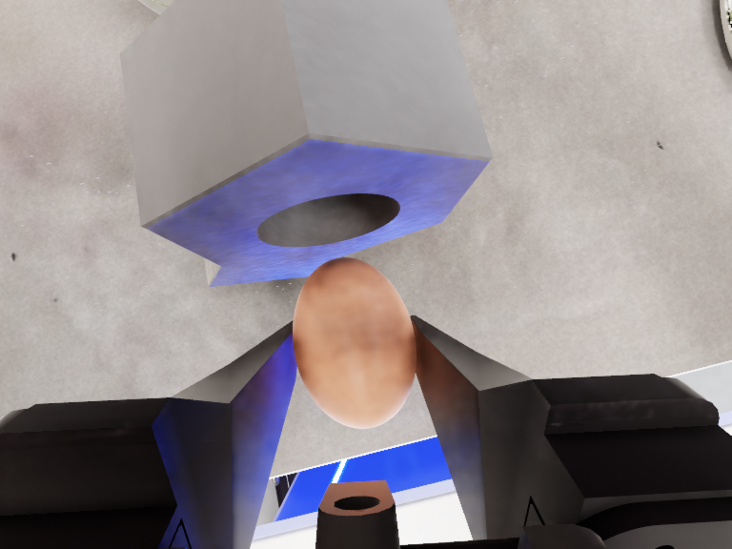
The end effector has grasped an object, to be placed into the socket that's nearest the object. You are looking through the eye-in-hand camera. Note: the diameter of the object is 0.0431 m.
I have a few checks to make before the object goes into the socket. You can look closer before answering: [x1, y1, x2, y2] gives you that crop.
[120, 130, 500, 510]
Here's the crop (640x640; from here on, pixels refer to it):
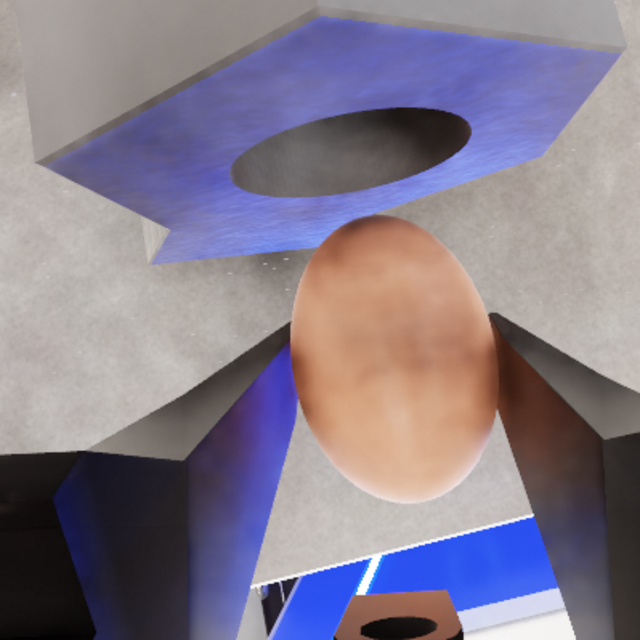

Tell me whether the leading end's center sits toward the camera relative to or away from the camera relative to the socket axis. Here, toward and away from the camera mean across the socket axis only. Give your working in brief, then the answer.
Leading end at (364, 216), socket at (353, 160)
Gap along the axis ≈ 10.3 mm
Pushed straight in, it lands at (354, 170)
Its miss has a component of 10.6 px away from the camera
Scale that way ≈ 1.45 px/mm
Offset = 10.6 / 1.45 = 7.3 mm
=> away

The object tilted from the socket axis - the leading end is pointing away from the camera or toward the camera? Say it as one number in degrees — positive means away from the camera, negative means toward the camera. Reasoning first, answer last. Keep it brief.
If it were straight, the object would be seen about 77° from end-on
It's seen about 88° from end-on
Its back end leans 88 - 77 = 11° away from the camera, so its leading end points toward the camera
=> -11

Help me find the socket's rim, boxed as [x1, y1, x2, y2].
[229, 107, 471, 197]

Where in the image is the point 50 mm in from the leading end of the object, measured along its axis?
(413, 443)

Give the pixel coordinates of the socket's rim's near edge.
(344, 113)

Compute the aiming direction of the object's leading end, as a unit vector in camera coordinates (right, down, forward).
[-0.21, -0.98, -0.03]

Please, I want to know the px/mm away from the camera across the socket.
1.5

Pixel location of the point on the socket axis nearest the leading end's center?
(364, 208)
